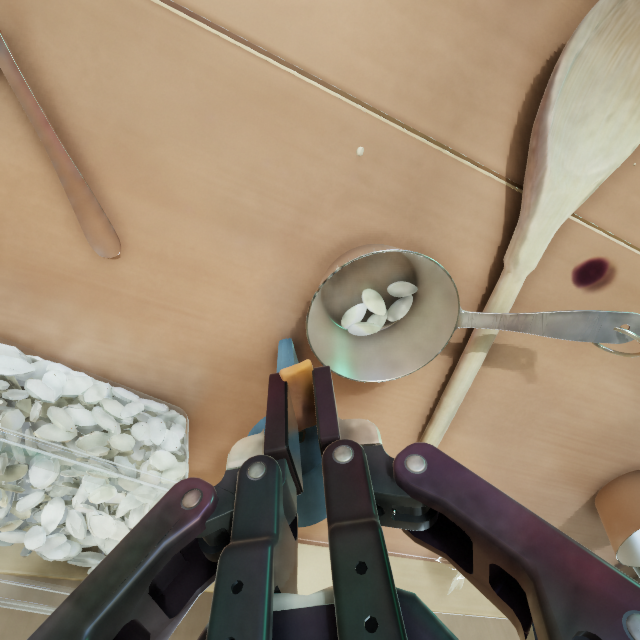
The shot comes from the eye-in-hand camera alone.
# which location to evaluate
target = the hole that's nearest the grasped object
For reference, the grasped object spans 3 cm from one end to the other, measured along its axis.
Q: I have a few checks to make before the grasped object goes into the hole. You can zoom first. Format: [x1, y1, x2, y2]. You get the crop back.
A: [250, 350, 390, 490]
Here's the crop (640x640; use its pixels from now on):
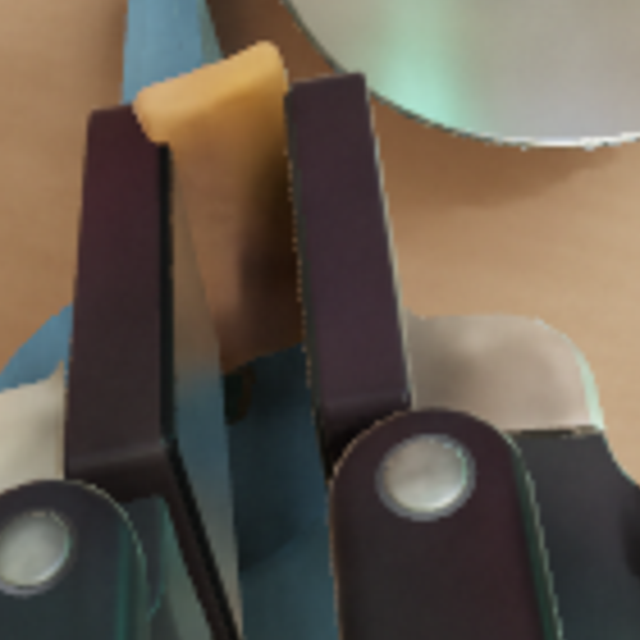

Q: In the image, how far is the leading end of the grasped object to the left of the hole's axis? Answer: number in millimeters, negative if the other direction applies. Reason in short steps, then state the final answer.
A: Leading end at (265, 349), hole at (171, 411)
Gap along the axis ≈ 4.4 mm
Pushed straight in, it lands at (276, 383)
Its miss has a component of 108.6 px right
Scale that way ≈ 11.47 px/mm
Offset = 108.6 / 11.47 = 9.5 mm
Answer: -9.5

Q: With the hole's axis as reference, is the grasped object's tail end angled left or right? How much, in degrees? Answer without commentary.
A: Right, 5°

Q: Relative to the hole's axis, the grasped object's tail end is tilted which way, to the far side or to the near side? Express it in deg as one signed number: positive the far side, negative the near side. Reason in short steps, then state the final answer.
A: Leading end at (265, 349)
20 mm back along its center line: (229, 169)
If it were straight, that would be at (213, 183)
The difference has a component of 8.5 px to the far side
At about 8.21 px/mm, that's 8.5 / 8.21 = 1.0 mm
Its tail end leans asin(1.0 / 20) = 3° that way, so its leading end points to the near side
Answer: 3

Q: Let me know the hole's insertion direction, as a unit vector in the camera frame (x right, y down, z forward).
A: [0.20, 0.82, 0.53]

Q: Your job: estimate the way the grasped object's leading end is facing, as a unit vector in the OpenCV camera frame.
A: [0.13, 0.87, 0.48]

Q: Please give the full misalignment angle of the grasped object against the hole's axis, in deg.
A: 6°
